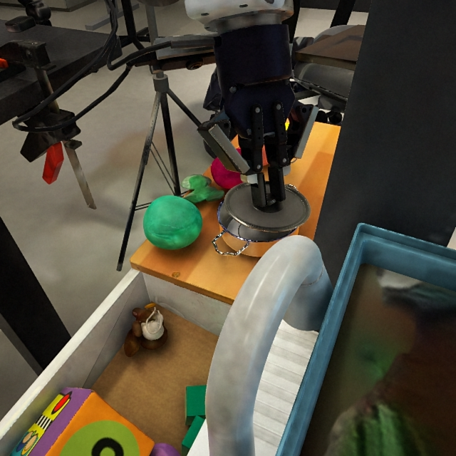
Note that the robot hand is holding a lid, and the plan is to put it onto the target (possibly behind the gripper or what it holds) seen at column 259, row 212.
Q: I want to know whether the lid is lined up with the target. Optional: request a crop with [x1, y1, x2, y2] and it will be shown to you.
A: [170, 130, 340, 300]
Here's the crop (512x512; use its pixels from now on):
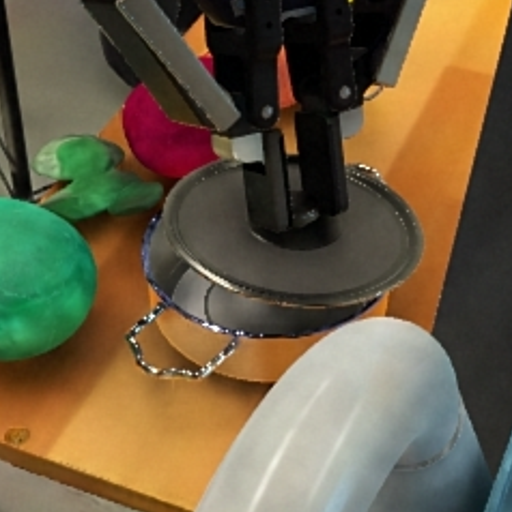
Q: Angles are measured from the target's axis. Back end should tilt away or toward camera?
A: toward
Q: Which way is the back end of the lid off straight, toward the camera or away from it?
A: Away from the camera, by 4.7°.
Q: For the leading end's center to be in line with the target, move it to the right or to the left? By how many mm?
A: left, 8 mm
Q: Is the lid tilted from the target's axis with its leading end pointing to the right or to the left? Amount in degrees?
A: left, 5.1 deg
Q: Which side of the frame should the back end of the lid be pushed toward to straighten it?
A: Left
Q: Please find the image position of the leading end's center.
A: [292, 227]
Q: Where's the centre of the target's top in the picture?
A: [269, 247]
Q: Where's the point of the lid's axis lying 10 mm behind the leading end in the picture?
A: [295, 206]
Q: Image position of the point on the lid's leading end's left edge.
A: [162, 214]
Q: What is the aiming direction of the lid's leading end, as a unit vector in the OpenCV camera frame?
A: [-0.06, 0.78, 0.63]
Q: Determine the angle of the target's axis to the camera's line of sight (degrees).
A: 49.2 deg
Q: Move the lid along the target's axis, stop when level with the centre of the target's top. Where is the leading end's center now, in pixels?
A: [291, 250]
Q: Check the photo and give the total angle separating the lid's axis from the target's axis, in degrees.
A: 6.9 deg
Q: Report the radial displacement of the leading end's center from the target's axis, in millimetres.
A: 9 mm
